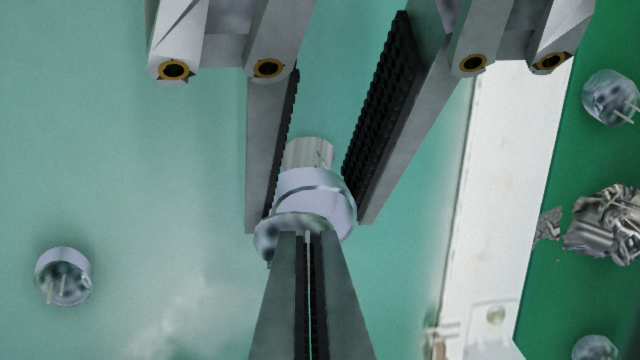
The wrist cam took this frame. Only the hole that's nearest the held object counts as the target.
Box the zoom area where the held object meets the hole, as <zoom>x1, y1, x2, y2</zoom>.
<zoom>210, 100, 440, 330</zoom>
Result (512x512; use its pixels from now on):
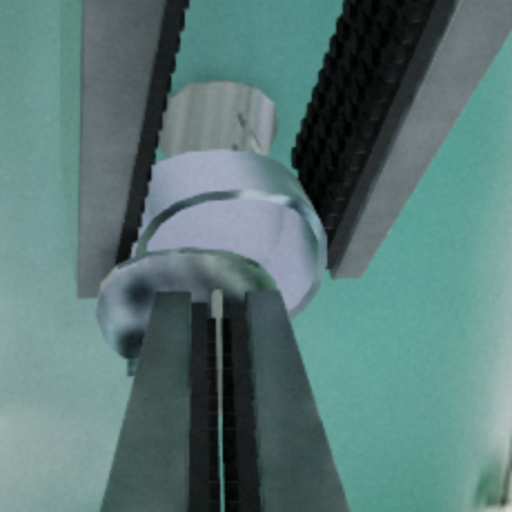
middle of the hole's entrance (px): (231, 264)
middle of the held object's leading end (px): (189, 307)
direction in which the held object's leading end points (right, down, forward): [-0.03, -0.58, 0.81]
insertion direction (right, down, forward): [-0.22, -0.45, 0.87]
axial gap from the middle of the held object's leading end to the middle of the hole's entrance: 6.6 mm
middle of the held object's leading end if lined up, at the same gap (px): (242, 289)
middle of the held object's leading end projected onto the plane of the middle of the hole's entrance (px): (179, 282)
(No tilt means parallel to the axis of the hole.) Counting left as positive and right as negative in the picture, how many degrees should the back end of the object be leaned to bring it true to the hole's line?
-13°
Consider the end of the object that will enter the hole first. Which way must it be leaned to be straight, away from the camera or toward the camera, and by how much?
Away from the camera, 4°
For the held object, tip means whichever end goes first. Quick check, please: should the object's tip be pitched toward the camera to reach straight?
No
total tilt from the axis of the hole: 14°
